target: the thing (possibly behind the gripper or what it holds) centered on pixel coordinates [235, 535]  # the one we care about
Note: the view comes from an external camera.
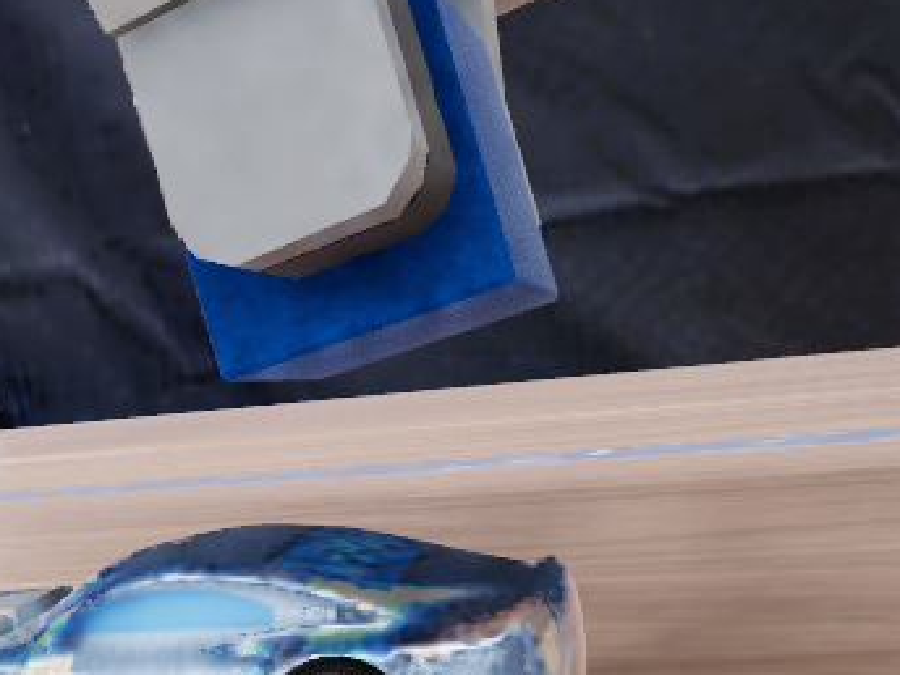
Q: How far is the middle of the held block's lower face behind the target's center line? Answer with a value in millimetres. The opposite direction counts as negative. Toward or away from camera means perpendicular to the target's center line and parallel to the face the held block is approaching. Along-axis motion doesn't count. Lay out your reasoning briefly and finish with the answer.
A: Bottom at [401, 339], target at [235, 535]
Gap along the axis ≈ 15.4 mm
Pushed straight on, it lands at [417, 512]
Its miss has a component of 3.7 px away from the viewer
Scale that way ≈ 1.85 px/mm
Offset = 3.7 / 1.85 = 2.0 mm
Answer: 2.0
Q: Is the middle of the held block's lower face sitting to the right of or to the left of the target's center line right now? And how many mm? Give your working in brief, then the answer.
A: Bottom at [401, 339], target at [235, 535]
Gap along the axis ≈ 15.4 mm
Pushed straight on, it lands at [417, 512]
Its miss has a component of 183.9 px to the right
Scale that way ≈ 11.24 px/mm
Offset = 183.9 / 11.24 = 16.4 mm
Answer: Right, 16.4 mm
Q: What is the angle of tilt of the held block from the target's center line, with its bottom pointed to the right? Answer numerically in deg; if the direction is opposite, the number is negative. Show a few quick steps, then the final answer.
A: Bottom at [401, 339]
10 mm back along its center line: [369, 229]
If it were straight, that would be at [390, 222]
The difference has a component of 20.5 px to the left
At about 11.61 px/mm, that's 20.5 / 11.61 = 1.8 mm
Its back end leans asin(1.8 / 10) = 10° that way, so its bottom points to the right
Answer: 10
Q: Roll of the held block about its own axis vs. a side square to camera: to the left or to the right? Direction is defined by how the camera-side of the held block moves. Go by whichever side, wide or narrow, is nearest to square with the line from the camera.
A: Left
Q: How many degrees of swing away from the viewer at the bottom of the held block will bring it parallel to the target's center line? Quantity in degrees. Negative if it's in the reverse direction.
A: 8
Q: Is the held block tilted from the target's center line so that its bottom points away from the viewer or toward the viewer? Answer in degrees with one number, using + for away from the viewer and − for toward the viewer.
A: -8
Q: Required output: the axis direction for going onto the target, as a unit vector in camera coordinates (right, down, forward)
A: [0.12, 0.98, 0.16]
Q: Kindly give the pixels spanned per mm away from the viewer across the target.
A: 2.1
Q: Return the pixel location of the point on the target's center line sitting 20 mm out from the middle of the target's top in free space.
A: [208, 308]
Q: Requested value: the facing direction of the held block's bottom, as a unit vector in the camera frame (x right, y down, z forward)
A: [0.28, 0.96, 0.01]
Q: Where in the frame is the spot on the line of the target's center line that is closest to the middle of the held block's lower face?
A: [214, 361]
